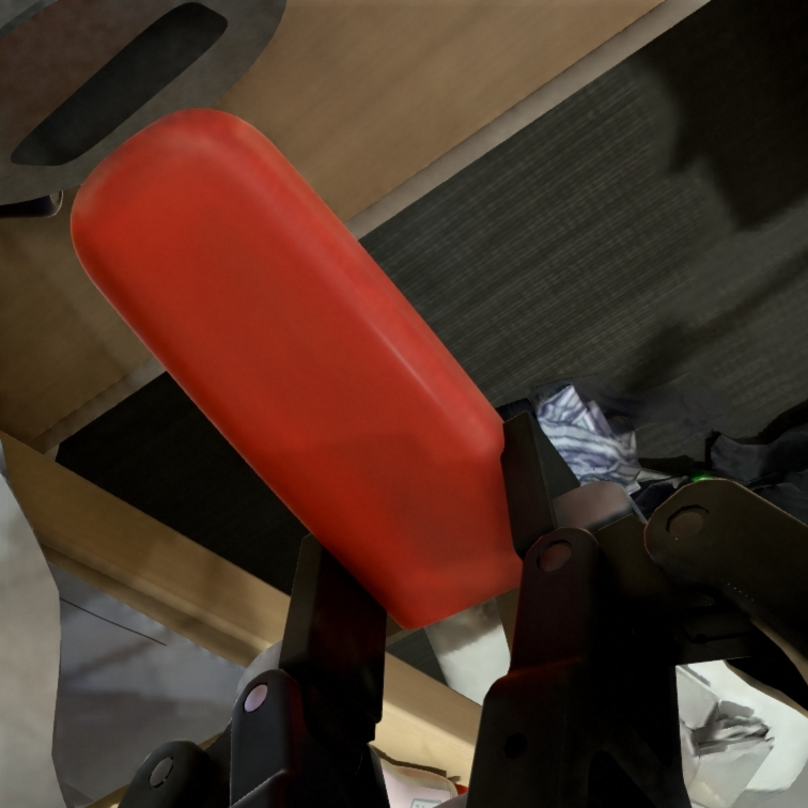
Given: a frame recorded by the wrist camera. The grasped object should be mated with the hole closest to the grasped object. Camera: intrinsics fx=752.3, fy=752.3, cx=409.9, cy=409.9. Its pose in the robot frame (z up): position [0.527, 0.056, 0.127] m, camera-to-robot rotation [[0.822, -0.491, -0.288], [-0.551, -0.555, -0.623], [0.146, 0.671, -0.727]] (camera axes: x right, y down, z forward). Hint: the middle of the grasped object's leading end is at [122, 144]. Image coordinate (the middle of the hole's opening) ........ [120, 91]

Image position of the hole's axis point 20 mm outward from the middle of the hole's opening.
[195, 202]
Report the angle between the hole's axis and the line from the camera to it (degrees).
69.2°
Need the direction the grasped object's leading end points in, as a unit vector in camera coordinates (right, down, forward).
[-0.57, -0.70, -0.43]
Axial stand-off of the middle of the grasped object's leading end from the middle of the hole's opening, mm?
7.7 mm
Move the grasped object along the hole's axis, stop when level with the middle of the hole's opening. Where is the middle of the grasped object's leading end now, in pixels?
[92, 100]
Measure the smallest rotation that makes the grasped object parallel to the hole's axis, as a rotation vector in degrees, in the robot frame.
[-17, 0, 0]
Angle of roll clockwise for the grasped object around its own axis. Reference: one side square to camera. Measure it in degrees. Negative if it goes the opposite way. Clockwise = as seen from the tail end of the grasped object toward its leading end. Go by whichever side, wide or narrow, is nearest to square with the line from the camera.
-25.0
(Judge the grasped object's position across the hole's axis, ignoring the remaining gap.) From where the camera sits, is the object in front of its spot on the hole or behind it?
in front
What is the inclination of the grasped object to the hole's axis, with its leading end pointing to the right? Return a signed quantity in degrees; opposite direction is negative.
-6.4
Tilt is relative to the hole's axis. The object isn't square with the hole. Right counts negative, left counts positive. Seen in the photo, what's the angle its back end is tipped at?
-6.4°
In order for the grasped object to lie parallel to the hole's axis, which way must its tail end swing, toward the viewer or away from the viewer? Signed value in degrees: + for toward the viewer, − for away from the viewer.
+16.3
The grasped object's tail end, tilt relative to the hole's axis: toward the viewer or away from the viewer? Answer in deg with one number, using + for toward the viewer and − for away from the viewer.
-16.3
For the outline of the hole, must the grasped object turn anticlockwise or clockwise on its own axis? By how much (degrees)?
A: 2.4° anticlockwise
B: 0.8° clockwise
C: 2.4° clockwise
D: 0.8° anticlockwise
C
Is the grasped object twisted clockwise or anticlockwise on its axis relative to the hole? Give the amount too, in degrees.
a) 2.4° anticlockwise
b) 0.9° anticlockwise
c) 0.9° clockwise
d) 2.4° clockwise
a
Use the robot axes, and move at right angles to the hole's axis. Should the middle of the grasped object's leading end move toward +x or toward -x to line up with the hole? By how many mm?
+x, 2.9 mm
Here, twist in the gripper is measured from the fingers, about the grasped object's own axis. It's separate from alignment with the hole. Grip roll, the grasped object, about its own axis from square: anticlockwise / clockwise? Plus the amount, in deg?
anticlockwise, 2.5°
